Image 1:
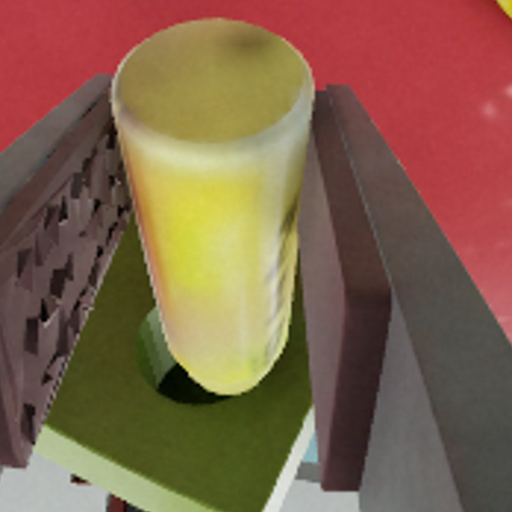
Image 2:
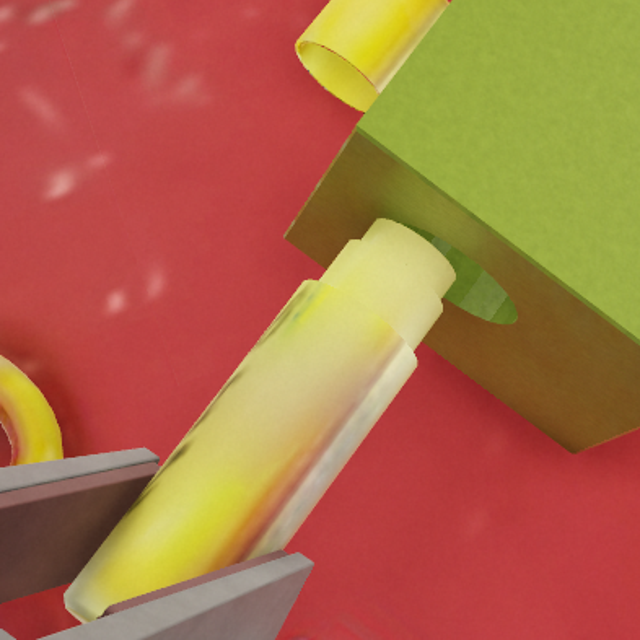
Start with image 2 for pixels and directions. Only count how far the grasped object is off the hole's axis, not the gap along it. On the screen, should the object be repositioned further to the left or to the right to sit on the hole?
It should be repositioned further to the right.
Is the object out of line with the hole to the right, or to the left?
left
